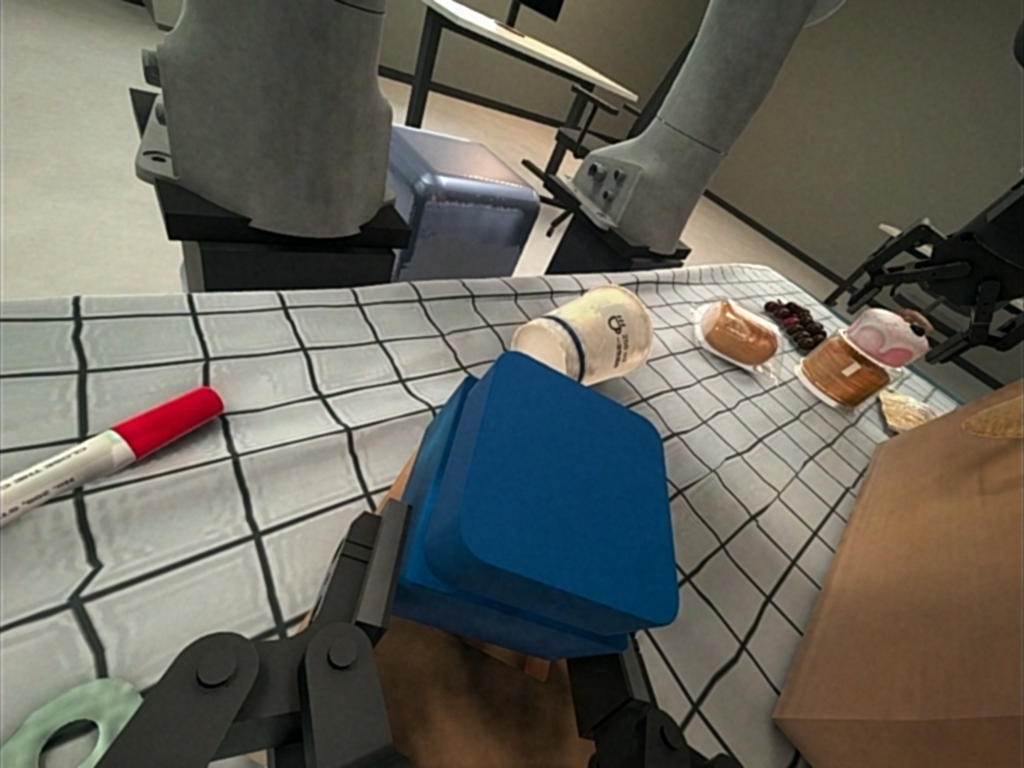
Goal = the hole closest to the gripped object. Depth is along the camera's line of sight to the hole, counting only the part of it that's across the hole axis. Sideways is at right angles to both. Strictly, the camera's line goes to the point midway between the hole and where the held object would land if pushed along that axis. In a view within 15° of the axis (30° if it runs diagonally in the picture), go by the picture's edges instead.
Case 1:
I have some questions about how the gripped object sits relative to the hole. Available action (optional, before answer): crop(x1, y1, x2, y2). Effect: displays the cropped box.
crop(210, 288, 690, 768)
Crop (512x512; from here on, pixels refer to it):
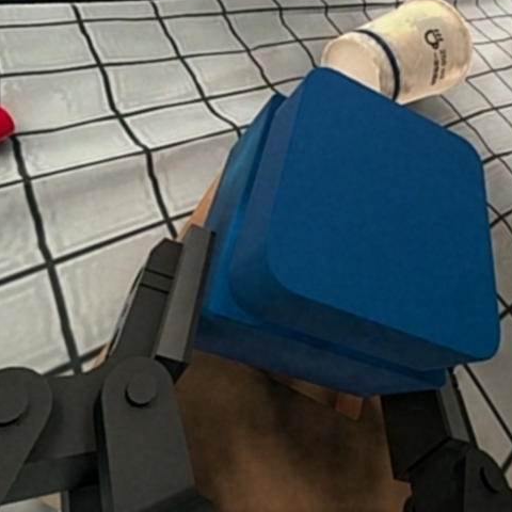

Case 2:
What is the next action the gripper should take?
Swing the gripped object's top 12° to the left and 3° away from the viewer, pivoting on its bottom. Twist it 12° clockwise, as seen from its top. Move the gripped object 5.0 mm to the right and 5.8 mm away from the viewer. Then push it straight in.
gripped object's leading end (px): x=292, y=261
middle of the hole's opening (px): x=297, y=279
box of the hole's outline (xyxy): [167, 175, 391, 421]
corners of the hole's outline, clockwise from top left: x=252, y=175, x=391, y=246, x=358, y=421, x=167, y=325

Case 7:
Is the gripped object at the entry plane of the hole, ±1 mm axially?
no
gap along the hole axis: 15.7 mm
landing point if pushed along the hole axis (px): x=277, y=282
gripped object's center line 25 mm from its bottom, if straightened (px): x=320, y=223
